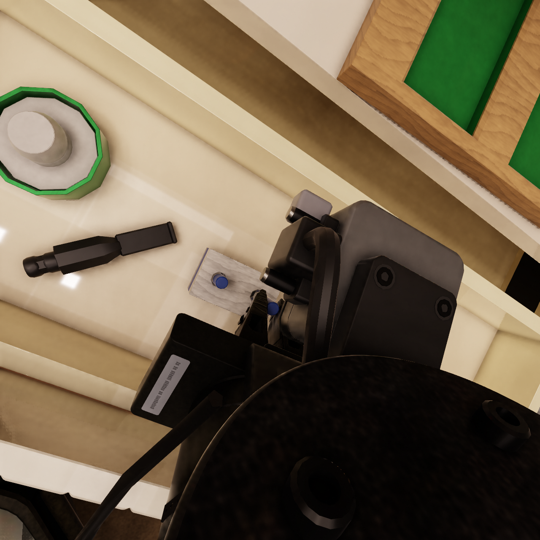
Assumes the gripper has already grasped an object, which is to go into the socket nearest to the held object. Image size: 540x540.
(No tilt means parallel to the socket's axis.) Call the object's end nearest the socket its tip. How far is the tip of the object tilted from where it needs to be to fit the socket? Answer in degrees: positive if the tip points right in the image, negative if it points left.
+3.1°

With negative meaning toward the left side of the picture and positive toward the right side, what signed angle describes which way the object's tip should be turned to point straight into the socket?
-3.1°
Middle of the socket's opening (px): x=257, y=296
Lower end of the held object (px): x=258, y=297
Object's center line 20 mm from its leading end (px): x=264, y=302
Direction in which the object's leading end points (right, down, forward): [-0.23, -0.08, 0.97]
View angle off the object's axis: 14.6°
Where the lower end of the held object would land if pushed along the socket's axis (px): x=257, y=296
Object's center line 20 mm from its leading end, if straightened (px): x=266, y=302
